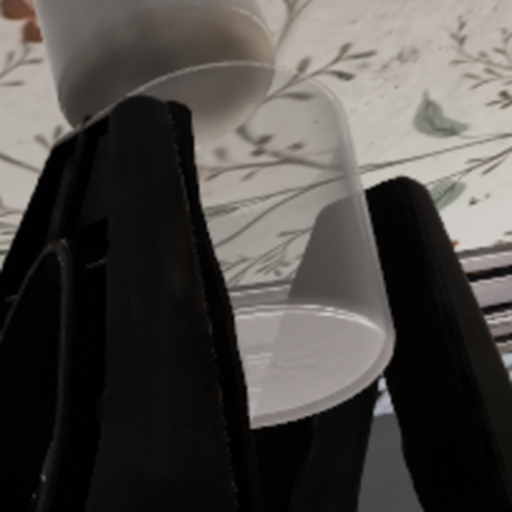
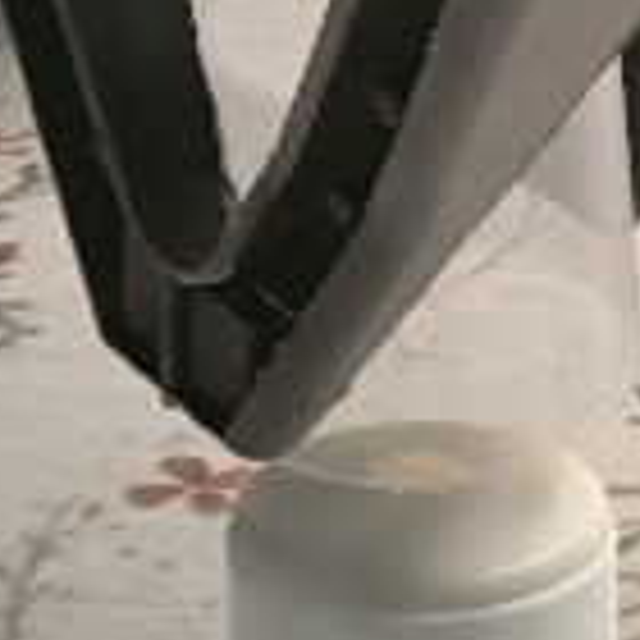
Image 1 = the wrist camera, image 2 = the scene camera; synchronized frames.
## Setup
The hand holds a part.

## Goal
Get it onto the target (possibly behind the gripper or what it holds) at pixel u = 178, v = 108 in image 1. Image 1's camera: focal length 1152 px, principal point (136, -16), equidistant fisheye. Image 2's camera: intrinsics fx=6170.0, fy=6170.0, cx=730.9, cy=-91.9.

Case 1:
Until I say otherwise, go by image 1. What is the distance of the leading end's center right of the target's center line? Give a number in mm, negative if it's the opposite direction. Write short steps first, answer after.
Leading end at (219, 147), target at (178, 108)
Gap along the axis ≈ 5.9 mm
Pushed straight on, it lands at (204, 102)
Its miss has a component of 26.4 px right
Scale that way ≈ 9.78 px/mm
Offset = 26.4 / 9.78 = 2.7 mm
Final answer: +2.7

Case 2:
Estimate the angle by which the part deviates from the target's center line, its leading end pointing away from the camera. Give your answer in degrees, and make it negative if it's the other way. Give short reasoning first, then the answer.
If it were straight, the part would be seen about 56° from end-on
It's seen about 53° from end-on
Its rear end leans 56 - 53 = 3° toward the camera, so its leading end points away from the camera
Final answer: +3

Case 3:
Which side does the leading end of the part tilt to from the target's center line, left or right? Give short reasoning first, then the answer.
Leading end at (219, 147)
20 mm back along its center line: (247, 323)
If it were straight, that would be at (280, 320)
The difference has a component of 32.2 px left
At about 11.19 px/mm, that's 32.2 / 11.19 = 2.9 mm
Its rear end leans asin(2.9 / 20) = 8° that way, so its leading end points right
Final answer: right
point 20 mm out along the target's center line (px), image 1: (232, 273)
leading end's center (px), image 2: (427, 363)
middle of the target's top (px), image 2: (420, 472)
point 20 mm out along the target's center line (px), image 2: (414, 164)
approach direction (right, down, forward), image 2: [0.00, 0.93, 0.36]
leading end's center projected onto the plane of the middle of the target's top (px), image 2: (429, 452)

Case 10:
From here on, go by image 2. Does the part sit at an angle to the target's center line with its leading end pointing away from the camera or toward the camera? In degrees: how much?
8° away

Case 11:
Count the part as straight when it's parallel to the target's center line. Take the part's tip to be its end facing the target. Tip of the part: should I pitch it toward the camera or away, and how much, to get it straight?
Toward, 8°

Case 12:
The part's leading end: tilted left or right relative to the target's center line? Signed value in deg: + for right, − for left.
+3
